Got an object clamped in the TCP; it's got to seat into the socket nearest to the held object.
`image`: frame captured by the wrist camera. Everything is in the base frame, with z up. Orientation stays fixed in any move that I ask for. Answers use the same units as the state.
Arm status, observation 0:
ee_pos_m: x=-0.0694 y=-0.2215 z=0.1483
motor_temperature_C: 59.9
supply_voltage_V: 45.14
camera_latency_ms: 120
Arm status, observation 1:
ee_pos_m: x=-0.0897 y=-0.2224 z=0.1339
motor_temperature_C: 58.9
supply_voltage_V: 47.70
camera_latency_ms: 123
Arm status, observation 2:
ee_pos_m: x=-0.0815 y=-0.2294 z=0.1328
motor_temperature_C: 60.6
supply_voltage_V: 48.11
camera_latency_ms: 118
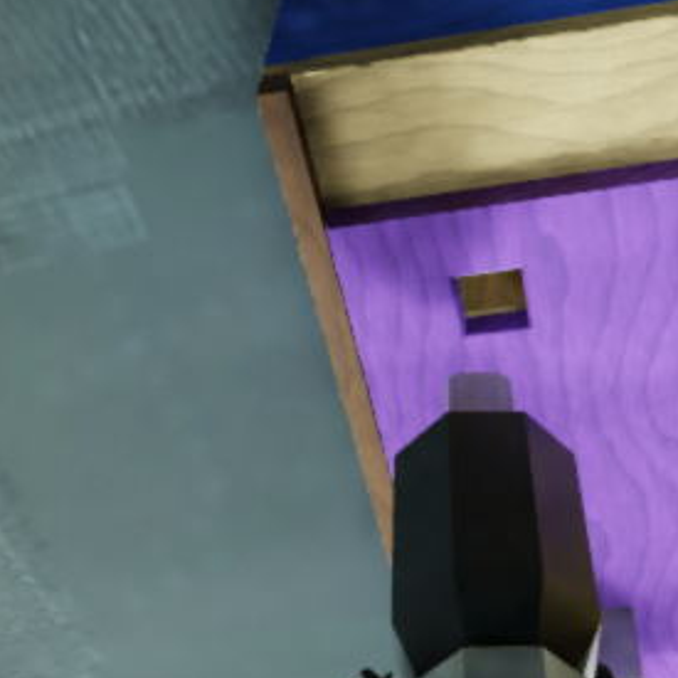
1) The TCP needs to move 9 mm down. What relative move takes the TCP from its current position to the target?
x=0.0000 y=0.0000 z=-0.0090

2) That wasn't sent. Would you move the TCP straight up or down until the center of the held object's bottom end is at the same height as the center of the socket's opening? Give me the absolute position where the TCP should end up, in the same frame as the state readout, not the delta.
x=-0.0815 y=-0.2294 z=0.1156
